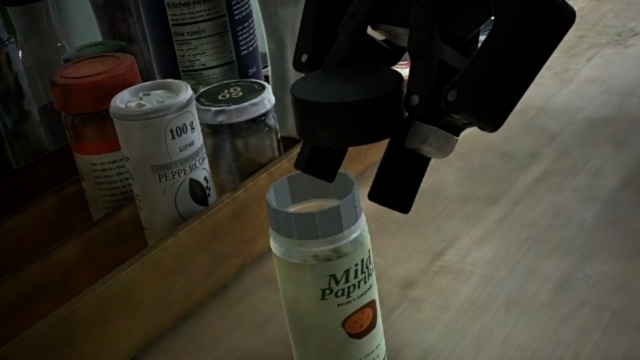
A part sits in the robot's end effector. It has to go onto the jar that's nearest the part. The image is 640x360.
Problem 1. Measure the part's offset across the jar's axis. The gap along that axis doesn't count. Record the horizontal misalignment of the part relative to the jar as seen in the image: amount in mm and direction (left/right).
22 mm right
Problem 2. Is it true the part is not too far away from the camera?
Yes
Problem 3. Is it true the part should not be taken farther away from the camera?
No
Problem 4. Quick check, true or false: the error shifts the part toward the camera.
True
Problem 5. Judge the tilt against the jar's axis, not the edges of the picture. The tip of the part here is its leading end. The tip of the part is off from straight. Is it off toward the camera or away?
toward
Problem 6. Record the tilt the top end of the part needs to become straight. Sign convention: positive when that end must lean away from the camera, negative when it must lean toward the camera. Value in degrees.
-2°
